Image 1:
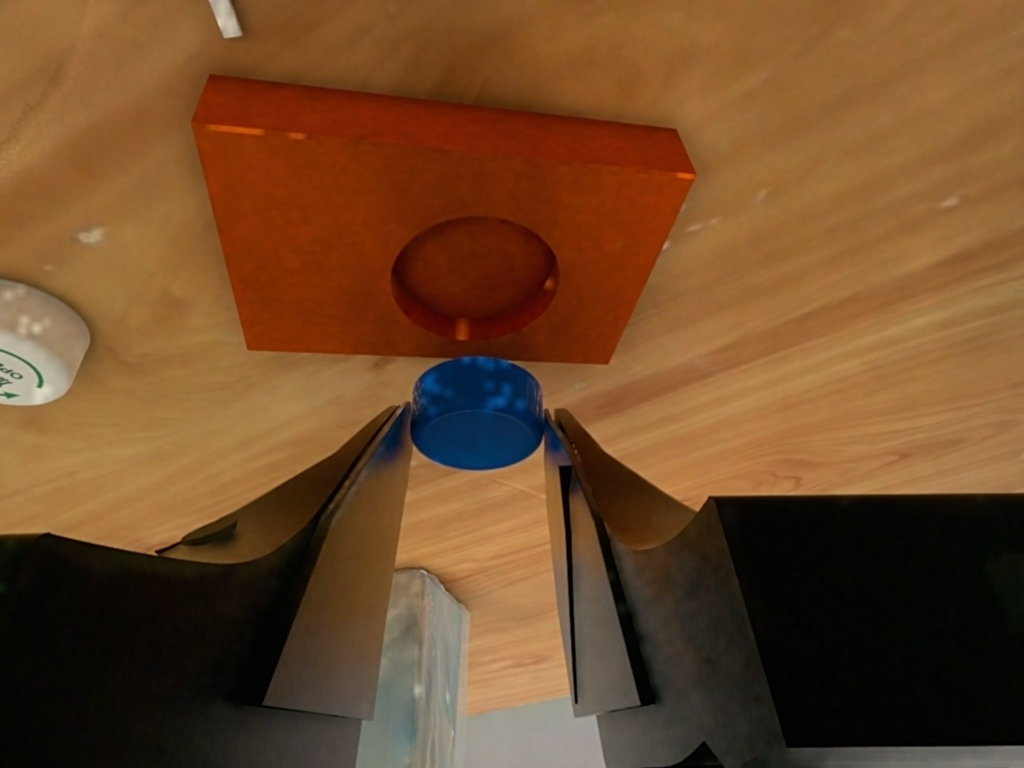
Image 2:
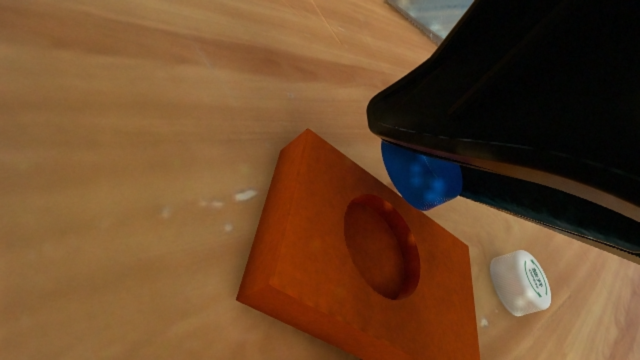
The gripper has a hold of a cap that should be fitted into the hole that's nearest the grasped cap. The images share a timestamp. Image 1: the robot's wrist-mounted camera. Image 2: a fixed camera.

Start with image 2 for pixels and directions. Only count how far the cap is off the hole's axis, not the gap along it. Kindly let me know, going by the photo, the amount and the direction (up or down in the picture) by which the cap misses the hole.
Up, 18.2 mm
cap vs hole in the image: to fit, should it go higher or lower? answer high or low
low
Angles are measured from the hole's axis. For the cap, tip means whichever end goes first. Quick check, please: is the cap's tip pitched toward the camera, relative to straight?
Yes
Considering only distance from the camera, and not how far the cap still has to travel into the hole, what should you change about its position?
Move it closer to the camera
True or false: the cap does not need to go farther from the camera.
True
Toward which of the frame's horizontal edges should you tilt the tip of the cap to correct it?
Toward the bottom edge
